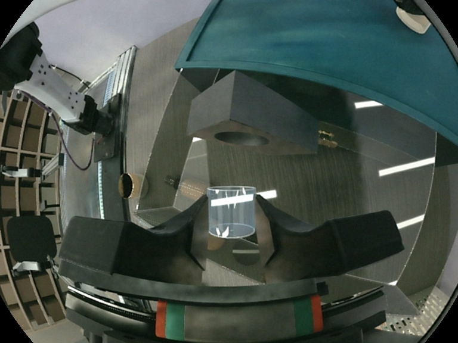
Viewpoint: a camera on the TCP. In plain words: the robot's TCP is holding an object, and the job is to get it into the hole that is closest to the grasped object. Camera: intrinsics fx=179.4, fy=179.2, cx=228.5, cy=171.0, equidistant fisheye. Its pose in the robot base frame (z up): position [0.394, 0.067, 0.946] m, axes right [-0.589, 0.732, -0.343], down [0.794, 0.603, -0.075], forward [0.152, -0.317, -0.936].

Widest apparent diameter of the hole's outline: 56 px
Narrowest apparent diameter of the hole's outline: 13 px
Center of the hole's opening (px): x=241, y=139
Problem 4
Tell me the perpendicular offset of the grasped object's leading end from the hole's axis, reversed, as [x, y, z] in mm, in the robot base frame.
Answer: [-3.6, 5.8, 8.7]
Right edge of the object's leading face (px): x=255, y=187
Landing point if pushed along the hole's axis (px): x=236, y=141
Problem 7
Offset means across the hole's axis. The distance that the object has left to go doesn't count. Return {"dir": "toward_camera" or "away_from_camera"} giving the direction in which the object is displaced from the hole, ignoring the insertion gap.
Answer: {"dir": "away_from_camera"}
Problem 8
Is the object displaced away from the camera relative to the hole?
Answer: Yes
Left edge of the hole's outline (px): x=214, y=136
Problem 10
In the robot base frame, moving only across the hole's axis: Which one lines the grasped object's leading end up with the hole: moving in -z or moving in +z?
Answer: +z
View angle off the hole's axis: 77°
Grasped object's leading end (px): x=231, y=187
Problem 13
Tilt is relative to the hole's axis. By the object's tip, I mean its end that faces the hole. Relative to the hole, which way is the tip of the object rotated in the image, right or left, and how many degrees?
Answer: Left, 7 degrees
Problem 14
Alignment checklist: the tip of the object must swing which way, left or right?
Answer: right
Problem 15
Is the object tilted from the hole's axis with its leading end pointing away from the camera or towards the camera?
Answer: Towards
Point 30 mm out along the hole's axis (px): x=237, y=179
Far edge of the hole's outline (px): x=240, y=144
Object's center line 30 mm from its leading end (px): x=231, y=224
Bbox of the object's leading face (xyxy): [207, 186, 255, 190]
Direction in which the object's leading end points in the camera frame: [0.00, -1.00, 0.01]
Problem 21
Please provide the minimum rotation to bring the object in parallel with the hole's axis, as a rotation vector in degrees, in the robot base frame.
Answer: [2, -3, -6]
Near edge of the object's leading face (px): x=230, y=189
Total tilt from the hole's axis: 7°
